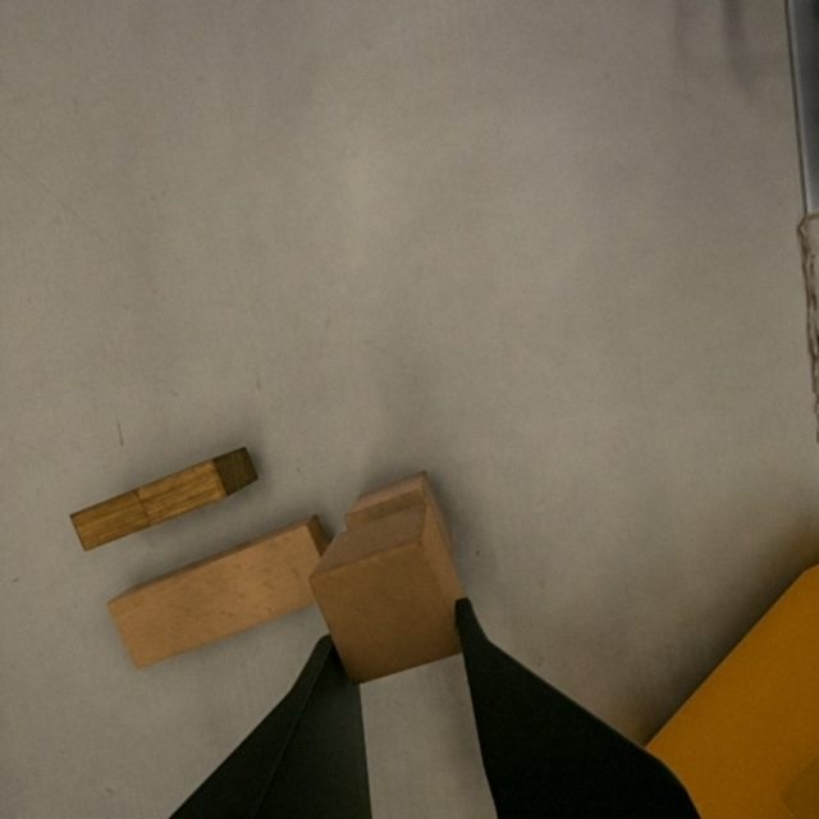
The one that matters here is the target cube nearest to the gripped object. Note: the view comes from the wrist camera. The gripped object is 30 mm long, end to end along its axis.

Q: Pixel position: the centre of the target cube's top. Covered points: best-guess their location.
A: [397, 541]

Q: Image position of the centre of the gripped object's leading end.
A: [399, 563]

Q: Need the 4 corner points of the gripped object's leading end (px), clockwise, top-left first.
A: [335, 533], [428, 501], [463, 592], [371, 622]

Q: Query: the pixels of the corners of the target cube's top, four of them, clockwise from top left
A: [341, 516], [421, 485], [454, 566], [373, 595]

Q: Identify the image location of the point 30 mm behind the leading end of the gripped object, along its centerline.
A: [385, 615]

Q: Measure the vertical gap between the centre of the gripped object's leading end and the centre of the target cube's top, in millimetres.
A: 23 mm

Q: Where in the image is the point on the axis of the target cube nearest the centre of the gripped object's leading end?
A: [389, 567]

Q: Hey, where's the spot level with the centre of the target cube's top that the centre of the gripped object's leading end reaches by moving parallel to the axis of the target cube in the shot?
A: [406, 537]

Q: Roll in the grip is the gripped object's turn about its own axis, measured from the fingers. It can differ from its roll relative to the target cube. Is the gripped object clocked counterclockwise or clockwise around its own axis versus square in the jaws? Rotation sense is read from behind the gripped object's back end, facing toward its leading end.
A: counterclockwise

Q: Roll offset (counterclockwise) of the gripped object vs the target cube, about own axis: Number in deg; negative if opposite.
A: -1.1

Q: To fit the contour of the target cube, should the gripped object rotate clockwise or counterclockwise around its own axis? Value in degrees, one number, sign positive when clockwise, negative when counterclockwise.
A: -1.1

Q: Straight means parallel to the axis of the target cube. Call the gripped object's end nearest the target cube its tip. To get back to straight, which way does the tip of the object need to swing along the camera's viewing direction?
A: Away from the camera

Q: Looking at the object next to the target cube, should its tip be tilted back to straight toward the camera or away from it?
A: Its tip should be tilted back away from the camera.

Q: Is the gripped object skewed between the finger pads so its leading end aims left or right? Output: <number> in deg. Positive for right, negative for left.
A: 4.5

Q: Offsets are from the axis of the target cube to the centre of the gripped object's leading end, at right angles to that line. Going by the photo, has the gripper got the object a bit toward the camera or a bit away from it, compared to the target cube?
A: A bit toward the camera, 2 mm.
